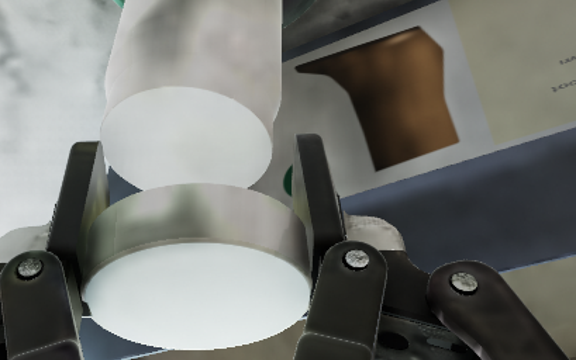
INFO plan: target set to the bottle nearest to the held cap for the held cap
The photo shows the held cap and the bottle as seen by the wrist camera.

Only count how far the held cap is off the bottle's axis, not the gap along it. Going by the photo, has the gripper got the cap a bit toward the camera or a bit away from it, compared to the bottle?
A bit away from the camera, 1.3 mm.
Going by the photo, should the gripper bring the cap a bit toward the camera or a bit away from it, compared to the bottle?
A bit toward the camera, 1.3 mm.
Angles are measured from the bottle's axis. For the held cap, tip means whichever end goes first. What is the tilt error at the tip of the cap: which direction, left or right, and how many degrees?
Left, 6°
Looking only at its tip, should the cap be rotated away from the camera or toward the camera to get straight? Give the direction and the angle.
Away from the camera, 2°
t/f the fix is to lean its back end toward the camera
true
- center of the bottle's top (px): (185, 148)
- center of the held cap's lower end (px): (197, 247)
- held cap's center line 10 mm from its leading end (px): (197, 288)
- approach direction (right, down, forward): [0.07, -0.70, 0.71]
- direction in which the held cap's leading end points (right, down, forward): [-0.02, -0.73, 0.68]
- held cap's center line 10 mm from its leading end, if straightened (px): (193, 287)
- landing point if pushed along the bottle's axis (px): (207, 154)
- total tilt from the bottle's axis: 6°
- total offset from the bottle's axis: 5.8 mm
